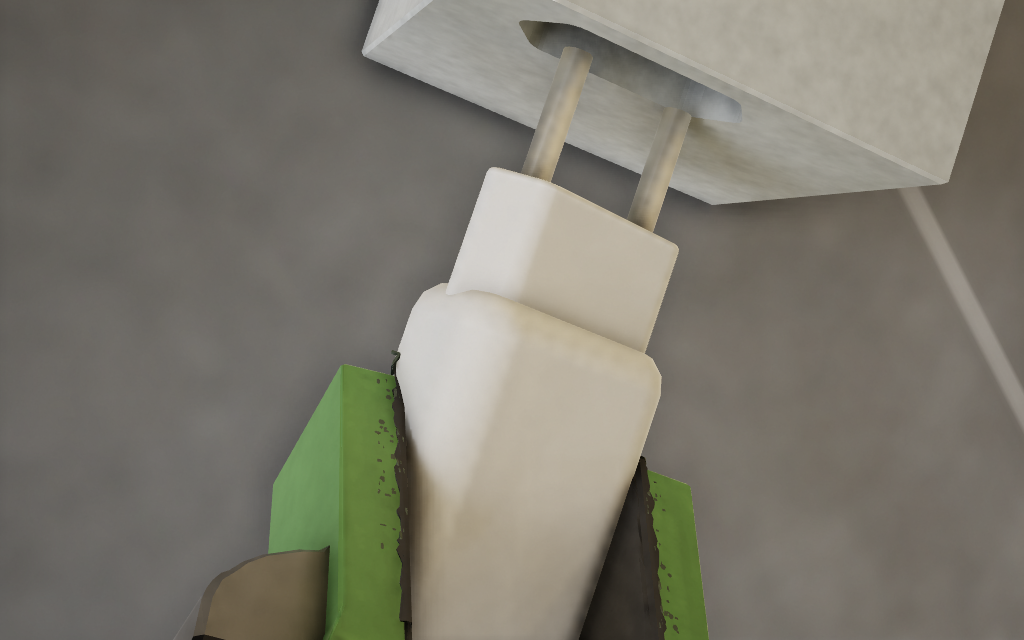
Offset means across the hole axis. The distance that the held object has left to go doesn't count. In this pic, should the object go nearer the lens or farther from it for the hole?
Nearer
